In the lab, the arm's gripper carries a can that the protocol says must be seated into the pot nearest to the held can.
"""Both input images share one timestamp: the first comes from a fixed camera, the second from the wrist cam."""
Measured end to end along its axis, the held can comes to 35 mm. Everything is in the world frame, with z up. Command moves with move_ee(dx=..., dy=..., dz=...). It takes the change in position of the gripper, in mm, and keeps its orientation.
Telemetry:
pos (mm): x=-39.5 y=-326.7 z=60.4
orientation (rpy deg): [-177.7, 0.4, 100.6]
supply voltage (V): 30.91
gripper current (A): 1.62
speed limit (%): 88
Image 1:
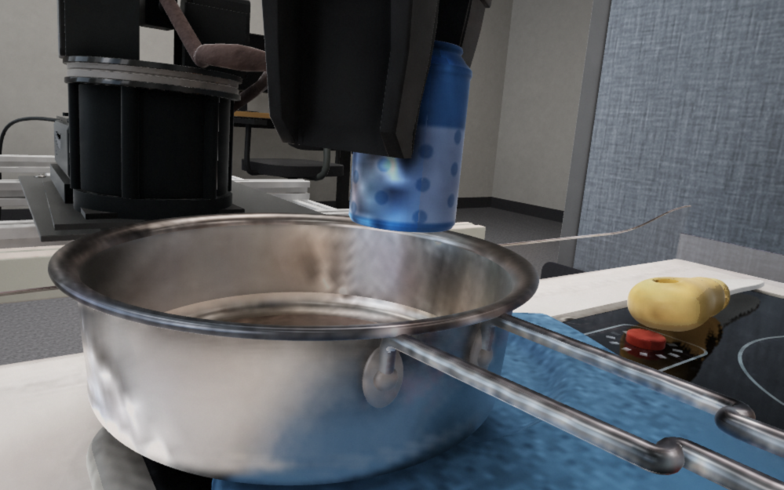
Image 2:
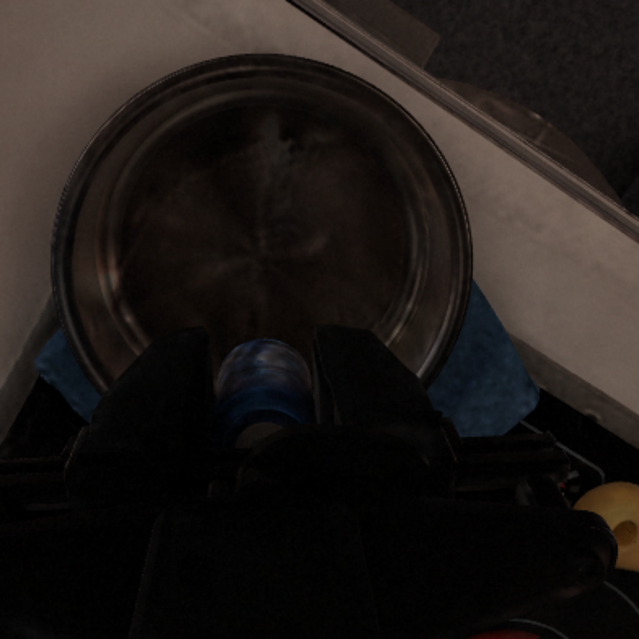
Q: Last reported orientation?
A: [-177.7, 0.4, 100.6]
